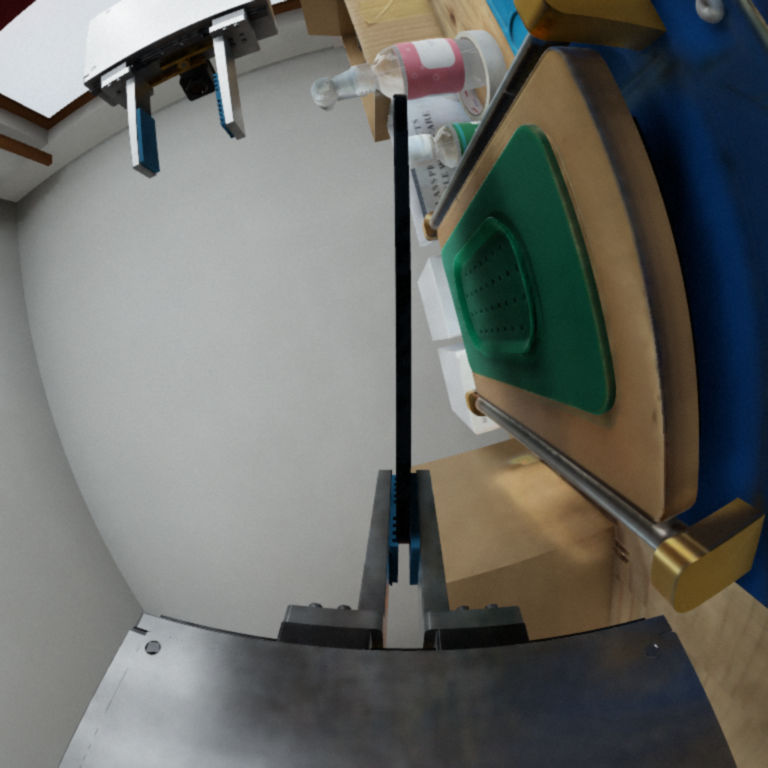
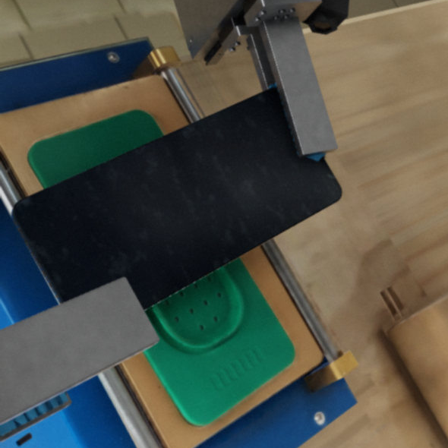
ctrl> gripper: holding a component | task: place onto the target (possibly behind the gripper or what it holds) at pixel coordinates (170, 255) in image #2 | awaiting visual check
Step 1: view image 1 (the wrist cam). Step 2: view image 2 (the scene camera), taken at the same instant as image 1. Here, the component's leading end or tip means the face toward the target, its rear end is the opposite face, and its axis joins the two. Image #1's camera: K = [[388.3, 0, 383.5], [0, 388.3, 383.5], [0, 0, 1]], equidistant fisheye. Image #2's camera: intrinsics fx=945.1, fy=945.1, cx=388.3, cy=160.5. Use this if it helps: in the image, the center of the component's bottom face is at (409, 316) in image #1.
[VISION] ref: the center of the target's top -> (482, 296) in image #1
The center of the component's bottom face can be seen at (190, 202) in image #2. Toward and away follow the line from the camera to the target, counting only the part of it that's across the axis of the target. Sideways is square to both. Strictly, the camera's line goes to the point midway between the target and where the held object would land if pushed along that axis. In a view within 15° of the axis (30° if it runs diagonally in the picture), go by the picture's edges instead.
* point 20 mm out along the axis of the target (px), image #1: (440, 306)
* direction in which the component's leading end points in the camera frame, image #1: [1.00, 0.00, -0.05]
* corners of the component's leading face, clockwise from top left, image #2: (5, 208), (277, 86), (343, 198), (83, 345)
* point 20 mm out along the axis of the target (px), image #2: (188, 241)
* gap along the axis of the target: 36.1 mm
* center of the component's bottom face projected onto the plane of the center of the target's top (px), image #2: (158, 230)
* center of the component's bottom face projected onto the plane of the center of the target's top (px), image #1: (493, 296)
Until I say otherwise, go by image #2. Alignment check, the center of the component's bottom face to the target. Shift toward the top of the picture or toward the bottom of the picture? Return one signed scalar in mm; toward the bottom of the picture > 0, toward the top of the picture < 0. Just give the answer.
+14.7
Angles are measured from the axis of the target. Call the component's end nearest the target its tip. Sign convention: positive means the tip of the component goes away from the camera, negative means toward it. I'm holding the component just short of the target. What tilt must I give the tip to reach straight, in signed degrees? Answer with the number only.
-15
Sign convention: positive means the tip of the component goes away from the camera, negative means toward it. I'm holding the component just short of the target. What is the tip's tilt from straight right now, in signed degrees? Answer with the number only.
15
